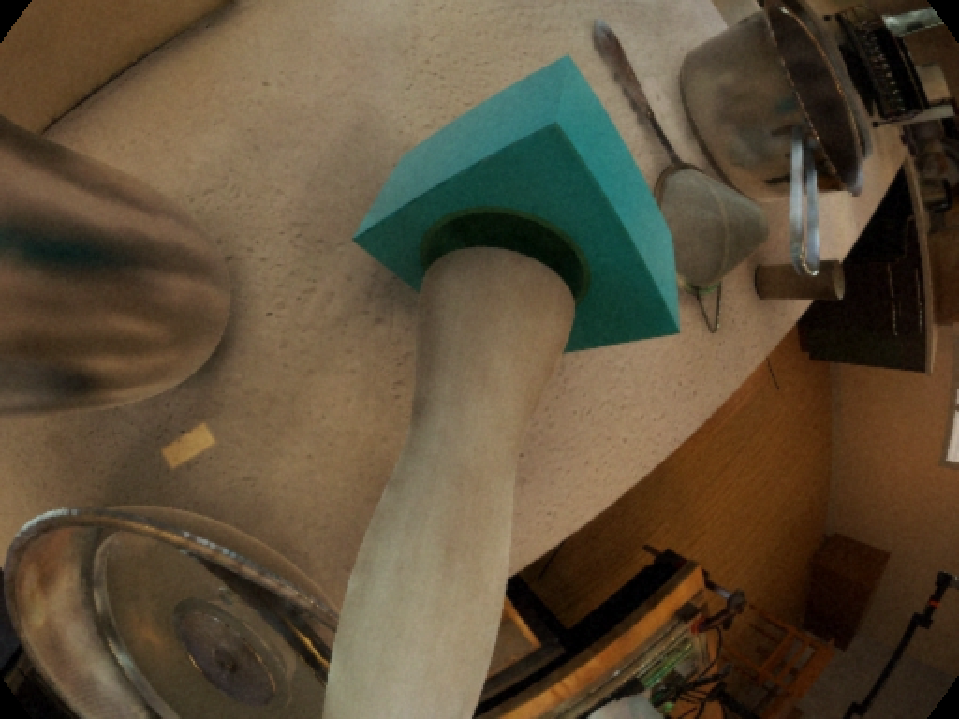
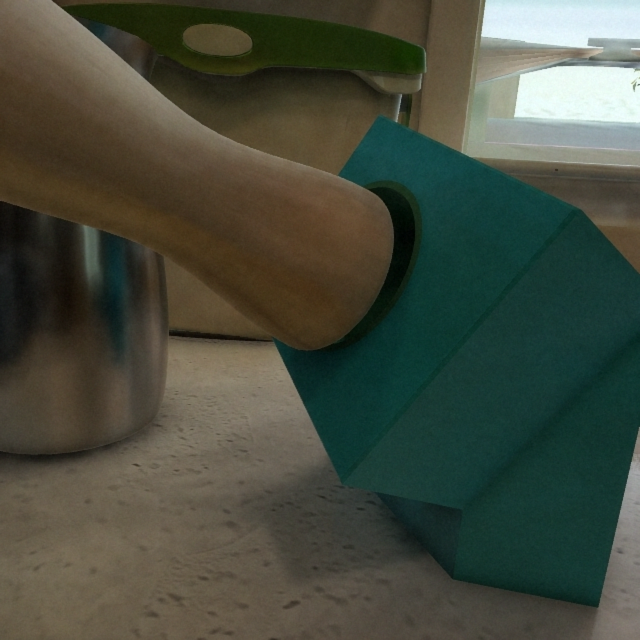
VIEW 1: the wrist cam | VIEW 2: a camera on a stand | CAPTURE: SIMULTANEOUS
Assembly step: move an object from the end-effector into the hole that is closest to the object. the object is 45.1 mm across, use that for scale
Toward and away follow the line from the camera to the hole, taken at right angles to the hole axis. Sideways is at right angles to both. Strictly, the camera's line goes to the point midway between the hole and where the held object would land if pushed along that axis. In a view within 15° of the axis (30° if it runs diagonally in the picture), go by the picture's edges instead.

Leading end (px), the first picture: (499, 293)
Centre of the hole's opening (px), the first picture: (503, 273)
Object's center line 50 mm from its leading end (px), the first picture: (458, 458)
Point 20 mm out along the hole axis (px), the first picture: (488, 329)
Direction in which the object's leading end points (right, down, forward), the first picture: [0.22, -0.87, 0.43]
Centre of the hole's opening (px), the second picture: (347, 263)
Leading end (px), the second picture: (334, 273)
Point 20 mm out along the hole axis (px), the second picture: (290, 231)
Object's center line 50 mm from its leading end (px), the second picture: (159, 179)
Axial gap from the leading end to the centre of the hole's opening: 4.1 mm
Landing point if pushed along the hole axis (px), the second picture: (345, 279)
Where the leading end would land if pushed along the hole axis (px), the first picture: (502, 283)
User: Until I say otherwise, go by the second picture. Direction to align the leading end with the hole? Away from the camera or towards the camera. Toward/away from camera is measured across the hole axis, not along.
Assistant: Away
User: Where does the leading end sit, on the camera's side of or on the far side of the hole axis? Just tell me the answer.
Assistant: Camera's side
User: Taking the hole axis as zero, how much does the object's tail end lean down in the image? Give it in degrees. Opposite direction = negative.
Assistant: 0.6
